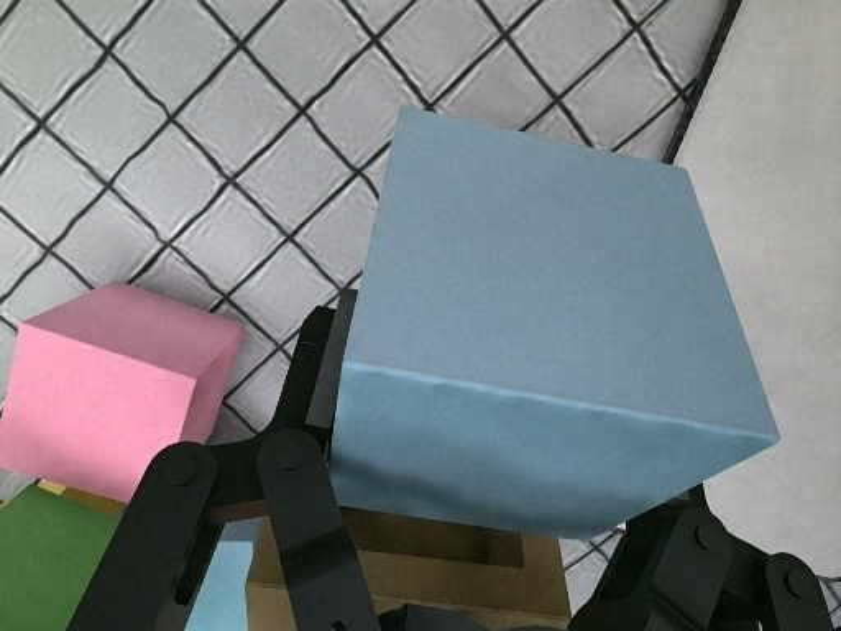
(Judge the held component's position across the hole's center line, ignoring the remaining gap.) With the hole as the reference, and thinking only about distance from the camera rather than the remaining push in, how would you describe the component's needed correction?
Further from the camera

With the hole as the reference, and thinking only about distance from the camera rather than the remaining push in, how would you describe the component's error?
Closer to the camera than the target

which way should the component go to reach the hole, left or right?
left

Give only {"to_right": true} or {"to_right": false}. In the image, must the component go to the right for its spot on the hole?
{"to_right": false}

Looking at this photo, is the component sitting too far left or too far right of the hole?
It's sitting too far right.

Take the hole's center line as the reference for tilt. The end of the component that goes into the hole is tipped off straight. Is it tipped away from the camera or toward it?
away

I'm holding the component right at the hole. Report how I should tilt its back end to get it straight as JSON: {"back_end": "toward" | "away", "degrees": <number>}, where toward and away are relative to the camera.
{"back_end": "away", "degrees": 12}

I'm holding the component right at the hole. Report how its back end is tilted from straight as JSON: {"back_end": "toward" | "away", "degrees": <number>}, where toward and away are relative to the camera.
{"back_end": "toward", "degrees": 12}

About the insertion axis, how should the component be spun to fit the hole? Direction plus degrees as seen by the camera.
CCW 2°

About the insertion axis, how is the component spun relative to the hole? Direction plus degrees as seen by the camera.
CW 2°
